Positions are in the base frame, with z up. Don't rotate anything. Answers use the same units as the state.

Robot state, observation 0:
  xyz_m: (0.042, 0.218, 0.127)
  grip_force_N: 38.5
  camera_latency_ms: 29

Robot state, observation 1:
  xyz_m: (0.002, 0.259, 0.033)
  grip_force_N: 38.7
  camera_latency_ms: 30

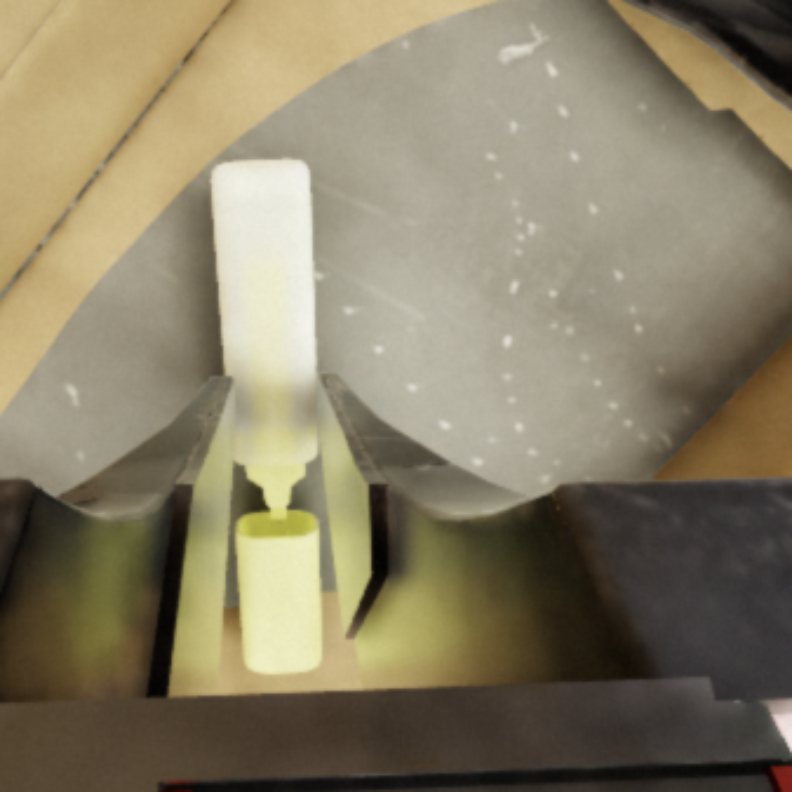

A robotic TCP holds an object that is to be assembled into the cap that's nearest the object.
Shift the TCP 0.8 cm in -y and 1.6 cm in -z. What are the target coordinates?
(0.002, 0.251, 0.017)
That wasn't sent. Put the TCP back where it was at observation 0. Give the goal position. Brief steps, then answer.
Now at (0.002, 0.259, 0.033)
Move by (0.040, -0.041, 0.094)
x: 0.002 + 0.040 = 0.042
y: 0.259 - 0.041 = 0.218
z: 0.033 + 0.094 = 0.127
Answer: (0.042, 0.218, 0.127)
